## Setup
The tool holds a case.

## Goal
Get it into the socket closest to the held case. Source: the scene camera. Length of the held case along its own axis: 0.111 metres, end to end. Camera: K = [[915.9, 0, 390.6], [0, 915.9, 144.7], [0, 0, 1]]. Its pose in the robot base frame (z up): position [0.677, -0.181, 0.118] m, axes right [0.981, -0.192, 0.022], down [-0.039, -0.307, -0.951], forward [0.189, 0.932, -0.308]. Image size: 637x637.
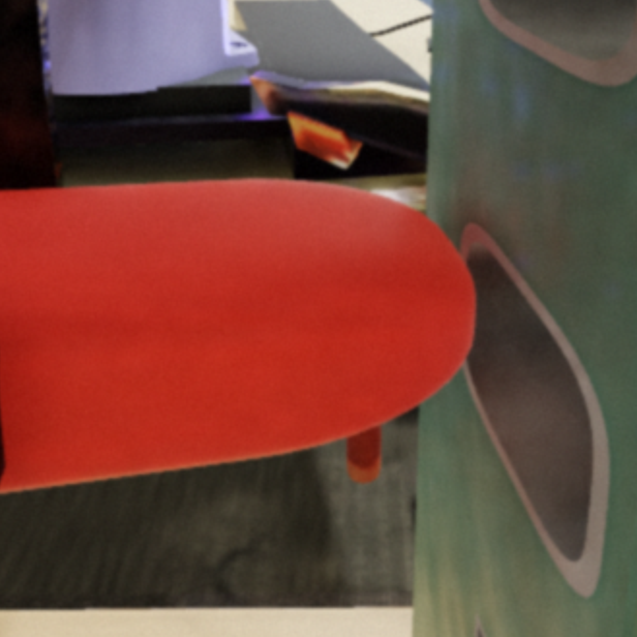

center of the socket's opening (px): (515, 379)
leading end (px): (458, 281)
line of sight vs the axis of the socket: 73 degrees
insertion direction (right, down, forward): [0.98, -0.04, 0.19]
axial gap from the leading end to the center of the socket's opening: 2.5 mm
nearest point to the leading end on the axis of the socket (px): (491, 381)
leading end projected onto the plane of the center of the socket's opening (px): (479, 280)
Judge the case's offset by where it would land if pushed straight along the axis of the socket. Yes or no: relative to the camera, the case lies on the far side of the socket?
Yes
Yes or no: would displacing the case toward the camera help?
Yes
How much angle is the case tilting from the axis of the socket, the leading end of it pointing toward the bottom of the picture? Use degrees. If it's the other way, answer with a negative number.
-1
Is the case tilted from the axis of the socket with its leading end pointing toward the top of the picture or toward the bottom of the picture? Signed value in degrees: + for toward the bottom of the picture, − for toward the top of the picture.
-1
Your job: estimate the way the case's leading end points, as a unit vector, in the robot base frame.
[1.00, 0.00, 0.02]
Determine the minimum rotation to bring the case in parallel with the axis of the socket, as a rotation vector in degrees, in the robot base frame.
[0, 1, 0]
